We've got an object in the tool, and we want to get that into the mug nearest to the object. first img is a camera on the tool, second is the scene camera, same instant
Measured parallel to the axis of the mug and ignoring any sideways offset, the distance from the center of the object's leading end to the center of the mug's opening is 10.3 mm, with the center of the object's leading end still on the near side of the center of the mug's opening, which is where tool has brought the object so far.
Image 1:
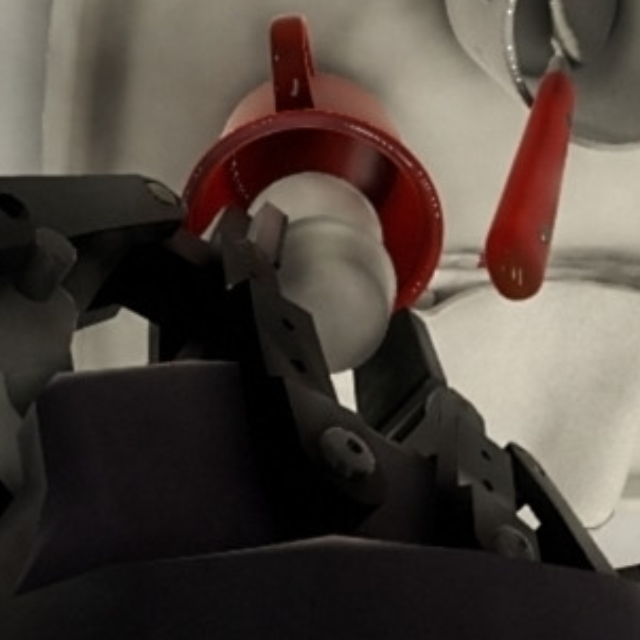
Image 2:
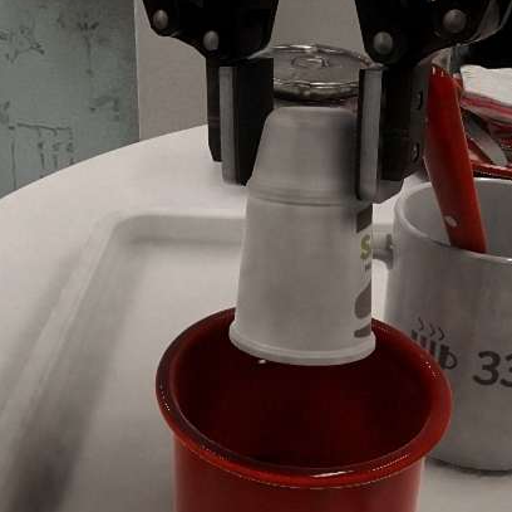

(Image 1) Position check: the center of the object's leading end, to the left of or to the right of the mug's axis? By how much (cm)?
Right, 0.03 cm
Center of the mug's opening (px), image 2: (301, 376)

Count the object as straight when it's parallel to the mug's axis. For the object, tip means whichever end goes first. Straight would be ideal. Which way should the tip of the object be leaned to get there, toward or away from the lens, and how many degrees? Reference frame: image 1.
Toward the lens, 13°
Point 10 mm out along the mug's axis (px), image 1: (309, 257)

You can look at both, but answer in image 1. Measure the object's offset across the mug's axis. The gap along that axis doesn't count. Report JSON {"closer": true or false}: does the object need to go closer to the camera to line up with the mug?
{"closer": false}

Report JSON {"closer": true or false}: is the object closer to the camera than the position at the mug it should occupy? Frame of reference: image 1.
{"closer": true}
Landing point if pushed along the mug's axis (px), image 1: (311, 228)
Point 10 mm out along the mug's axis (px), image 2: (303, 350)
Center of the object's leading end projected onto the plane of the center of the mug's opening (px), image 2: (299, 366)
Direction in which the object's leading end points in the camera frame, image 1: [-0.11, -0.18, 0.98]

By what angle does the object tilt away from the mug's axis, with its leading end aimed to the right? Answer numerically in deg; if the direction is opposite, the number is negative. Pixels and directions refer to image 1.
-3
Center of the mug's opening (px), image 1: (310, 242)
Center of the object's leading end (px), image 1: (311, 242)
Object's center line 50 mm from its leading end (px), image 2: (310, 182)
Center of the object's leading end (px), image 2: (301, 339)
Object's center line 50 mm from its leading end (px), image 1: (320, 291)
